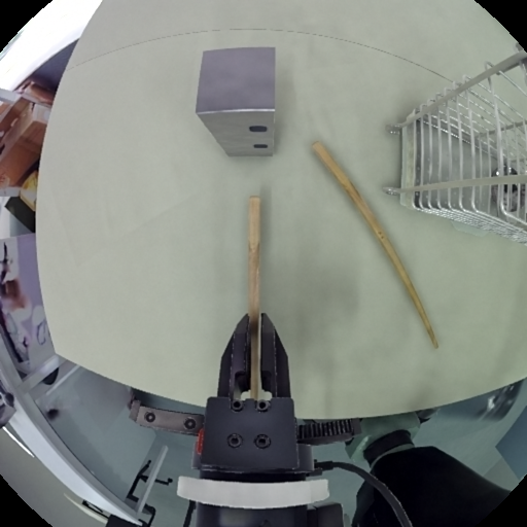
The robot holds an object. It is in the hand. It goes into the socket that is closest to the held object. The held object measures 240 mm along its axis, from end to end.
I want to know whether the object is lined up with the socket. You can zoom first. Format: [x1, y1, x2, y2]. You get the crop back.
[210, 130, 340, 260]
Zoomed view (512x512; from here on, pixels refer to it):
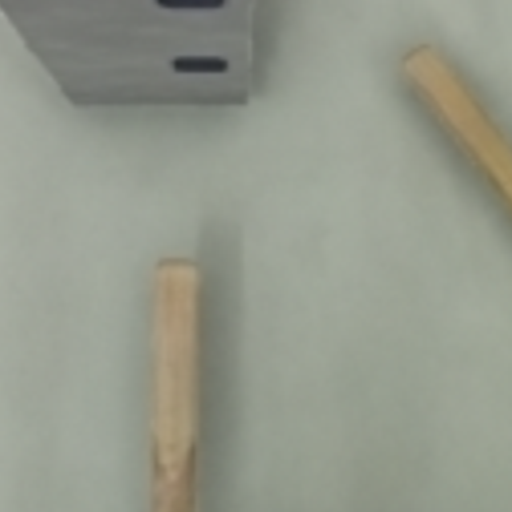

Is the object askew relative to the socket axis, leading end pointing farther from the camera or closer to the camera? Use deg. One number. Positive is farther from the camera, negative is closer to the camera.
1

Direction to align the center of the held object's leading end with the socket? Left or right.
Right

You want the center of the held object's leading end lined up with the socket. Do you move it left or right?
Right

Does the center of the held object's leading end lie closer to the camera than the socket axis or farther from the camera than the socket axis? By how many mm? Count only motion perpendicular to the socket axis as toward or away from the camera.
Unclear from this view: somewhere between 11 mm closer and 0 mm. I'd look again from closer, or from another side.
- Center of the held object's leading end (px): (177, 260)
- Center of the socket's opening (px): (200, 65)
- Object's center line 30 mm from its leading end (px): (174, 441)
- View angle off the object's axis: 84 degrees
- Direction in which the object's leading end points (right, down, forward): [0.01, -0.98, -0.19]
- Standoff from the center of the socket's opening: 34 mm
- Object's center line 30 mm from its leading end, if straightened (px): (173, 440)
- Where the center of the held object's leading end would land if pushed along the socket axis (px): (181, 62)
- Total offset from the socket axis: 3 mm
